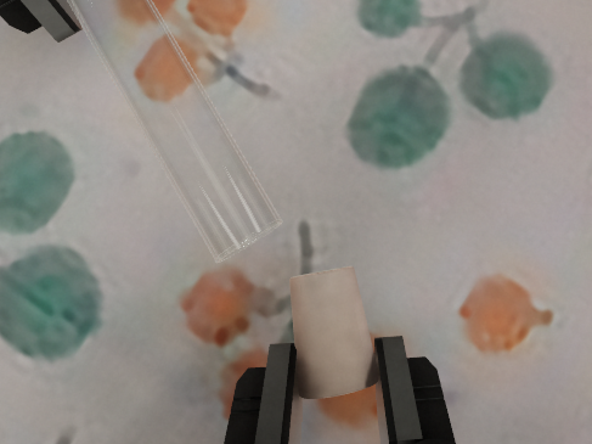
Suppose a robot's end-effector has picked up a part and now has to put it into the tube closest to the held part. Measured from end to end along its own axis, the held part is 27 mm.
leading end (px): (321, 271)
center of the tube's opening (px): (250, 242)
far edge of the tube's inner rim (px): (252, 243)
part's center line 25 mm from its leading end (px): (338, 379)
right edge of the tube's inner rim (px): (279, 224)
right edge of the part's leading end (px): (354, 265)
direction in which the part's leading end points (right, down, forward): [-0.18, -0.96, 0.23]
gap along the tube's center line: 0.016 m
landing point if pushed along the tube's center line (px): (288, 216)
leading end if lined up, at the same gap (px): (281, 296)
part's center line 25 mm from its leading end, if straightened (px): (376, 363)
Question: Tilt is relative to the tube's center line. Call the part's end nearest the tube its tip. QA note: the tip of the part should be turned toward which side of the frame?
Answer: Left
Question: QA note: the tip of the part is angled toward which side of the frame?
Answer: Right
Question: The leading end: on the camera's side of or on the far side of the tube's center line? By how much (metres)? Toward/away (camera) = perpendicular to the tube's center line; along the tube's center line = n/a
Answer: Hard to tell from this view: probably between 0.022 m to the camera's side and 0.000 m. I'd look again from closer, or from another side.
